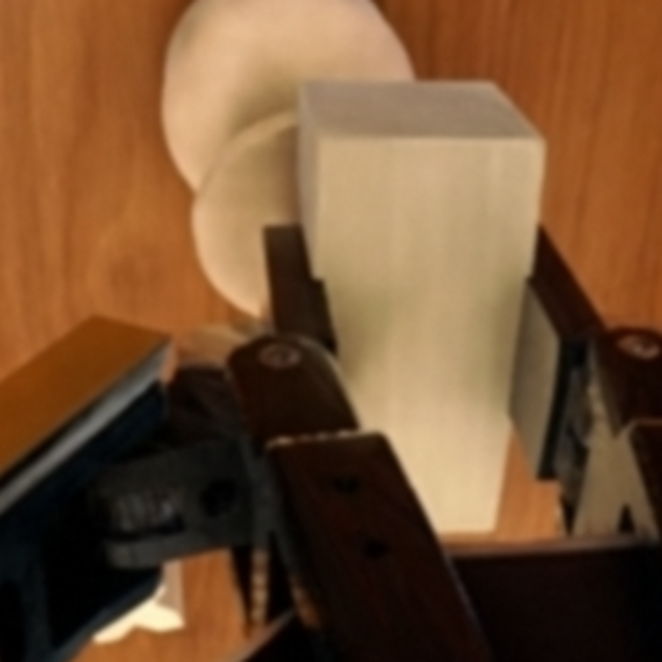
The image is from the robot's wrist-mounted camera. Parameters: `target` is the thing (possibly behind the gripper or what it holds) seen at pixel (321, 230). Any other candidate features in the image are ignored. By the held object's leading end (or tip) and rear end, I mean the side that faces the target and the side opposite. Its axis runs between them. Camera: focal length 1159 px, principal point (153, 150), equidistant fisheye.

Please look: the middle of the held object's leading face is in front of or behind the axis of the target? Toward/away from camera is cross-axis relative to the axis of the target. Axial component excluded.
behind
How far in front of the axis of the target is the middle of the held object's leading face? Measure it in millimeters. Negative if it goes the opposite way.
-4.8
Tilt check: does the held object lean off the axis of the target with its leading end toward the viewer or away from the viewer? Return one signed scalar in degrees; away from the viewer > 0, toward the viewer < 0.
13
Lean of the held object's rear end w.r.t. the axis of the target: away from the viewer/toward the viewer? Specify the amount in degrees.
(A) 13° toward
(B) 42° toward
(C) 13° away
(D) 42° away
A
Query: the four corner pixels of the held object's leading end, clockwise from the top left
(299, 78), (493, 80), (458, 430), (286, 432)
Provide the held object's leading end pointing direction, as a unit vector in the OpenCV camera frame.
[0.05, -0.32, 0.95]
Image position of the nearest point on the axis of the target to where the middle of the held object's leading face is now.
(329, 259)
